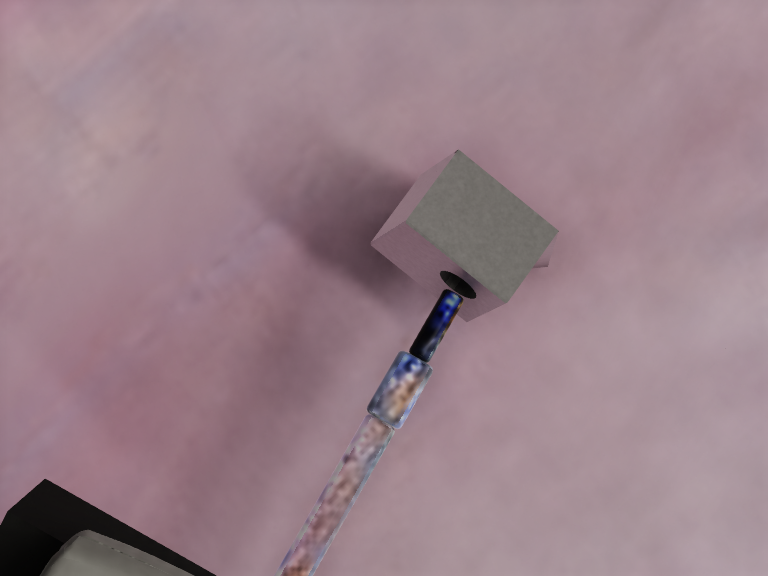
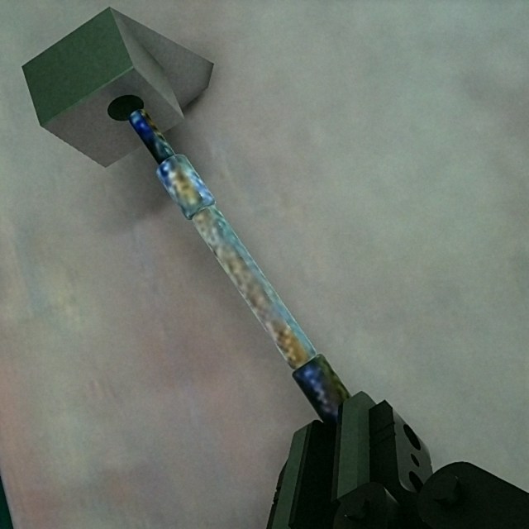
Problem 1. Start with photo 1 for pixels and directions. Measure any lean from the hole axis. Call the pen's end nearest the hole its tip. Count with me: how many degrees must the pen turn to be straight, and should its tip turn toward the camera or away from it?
14 degrees, away from the camera.
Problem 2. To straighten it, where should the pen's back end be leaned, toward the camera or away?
It should be leaned toward the camera.
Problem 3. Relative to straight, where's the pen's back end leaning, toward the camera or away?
It's leaning away from the camera.
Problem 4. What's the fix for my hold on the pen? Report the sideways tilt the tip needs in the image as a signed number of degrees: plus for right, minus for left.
6°
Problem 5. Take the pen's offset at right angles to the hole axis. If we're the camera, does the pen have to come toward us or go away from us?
toward us
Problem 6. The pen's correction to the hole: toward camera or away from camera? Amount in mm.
Toward camera, 3 mm.
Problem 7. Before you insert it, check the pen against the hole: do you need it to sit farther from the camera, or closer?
Closer
